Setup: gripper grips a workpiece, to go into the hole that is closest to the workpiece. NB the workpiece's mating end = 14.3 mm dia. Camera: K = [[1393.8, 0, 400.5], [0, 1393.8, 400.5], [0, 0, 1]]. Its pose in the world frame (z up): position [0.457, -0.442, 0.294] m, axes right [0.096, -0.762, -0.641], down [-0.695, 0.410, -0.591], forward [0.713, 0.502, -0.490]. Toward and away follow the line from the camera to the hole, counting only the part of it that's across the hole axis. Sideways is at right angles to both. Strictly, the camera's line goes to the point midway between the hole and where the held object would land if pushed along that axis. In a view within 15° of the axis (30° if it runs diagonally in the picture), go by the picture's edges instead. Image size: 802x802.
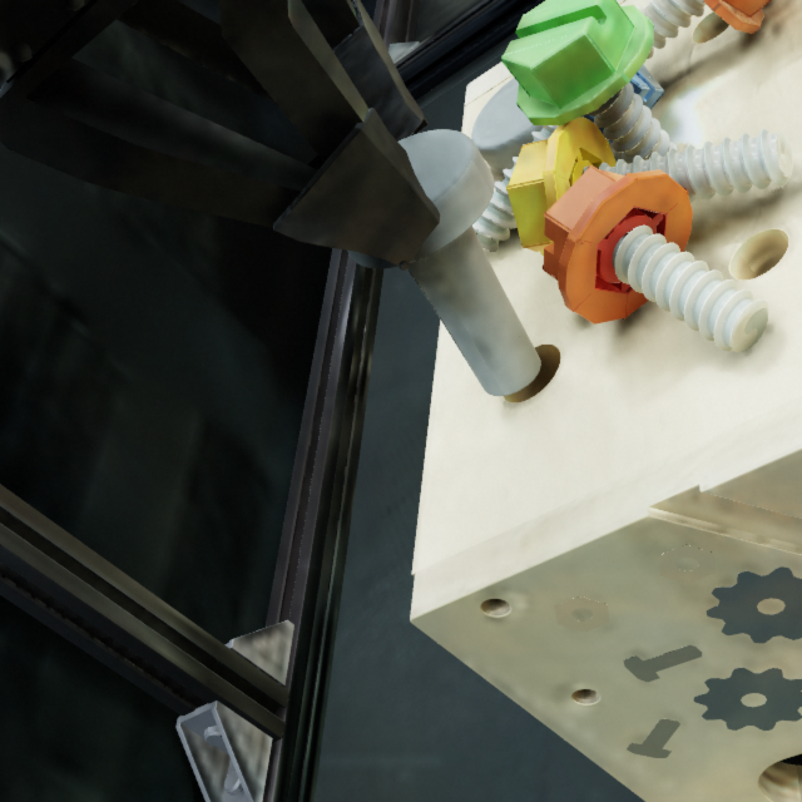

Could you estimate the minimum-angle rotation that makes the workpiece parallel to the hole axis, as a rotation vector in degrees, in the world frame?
[-13, -3, 0]
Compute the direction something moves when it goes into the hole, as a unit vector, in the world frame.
[0.00, 0.00, -1.00]
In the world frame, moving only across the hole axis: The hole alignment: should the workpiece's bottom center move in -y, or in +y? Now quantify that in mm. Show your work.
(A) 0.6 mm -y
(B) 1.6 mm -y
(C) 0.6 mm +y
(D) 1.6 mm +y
Move right ≈ 3.1 mm, along [0.50, -0.86, 0.00]
Move away from the camera ≈ 2.1 mm, along [0.86, 0.50, 0.00]
y: 3.1 × -0.86 + 2.1 × 0.5 = -1.6 mm
Final answer: B
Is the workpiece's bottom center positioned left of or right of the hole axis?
left
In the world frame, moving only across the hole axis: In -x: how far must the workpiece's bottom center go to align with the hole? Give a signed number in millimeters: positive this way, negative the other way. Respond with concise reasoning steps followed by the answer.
Move right ≈ 3.1 mm, along [0.50, -0.86, 0.00]
Move away from the camera ≈ 2.1 mm, along [0.86, 0.50, 0.00]
x: 3.1 × 0.5 + 2.1 × 0.86 = 3.4 mm
Final answer: -3.4
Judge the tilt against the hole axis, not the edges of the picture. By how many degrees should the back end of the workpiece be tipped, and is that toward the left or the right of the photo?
12°, toward the left.
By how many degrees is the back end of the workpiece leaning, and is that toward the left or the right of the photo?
12°, toward the right.
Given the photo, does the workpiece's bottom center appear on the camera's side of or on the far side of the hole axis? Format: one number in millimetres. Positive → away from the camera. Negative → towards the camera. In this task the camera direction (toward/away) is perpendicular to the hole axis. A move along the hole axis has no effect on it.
-2.1
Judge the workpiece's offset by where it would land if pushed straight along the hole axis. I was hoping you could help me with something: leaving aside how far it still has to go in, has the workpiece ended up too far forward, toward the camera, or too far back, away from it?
forward
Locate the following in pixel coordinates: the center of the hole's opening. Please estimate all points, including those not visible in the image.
(530, 373)
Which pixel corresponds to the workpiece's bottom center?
(512, 374)
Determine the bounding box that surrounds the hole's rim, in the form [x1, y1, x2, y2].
[501, 344, 560, 402]
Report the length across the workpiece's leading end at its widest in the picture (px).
64
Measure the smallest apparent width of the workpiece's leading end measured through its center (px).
37
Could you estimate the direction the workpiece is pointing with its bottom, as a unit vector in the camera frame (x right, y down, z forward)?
[0.45, 0.70, 0.56]
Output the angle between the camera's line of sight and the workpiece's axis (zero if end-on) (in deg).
55
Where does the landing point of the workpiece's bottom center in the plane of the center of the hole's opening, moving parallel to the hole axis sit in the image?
(524, 386)
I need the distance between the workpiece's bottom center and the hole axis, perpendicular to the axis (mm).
3.8
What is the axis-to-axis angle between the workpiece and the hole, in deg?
13
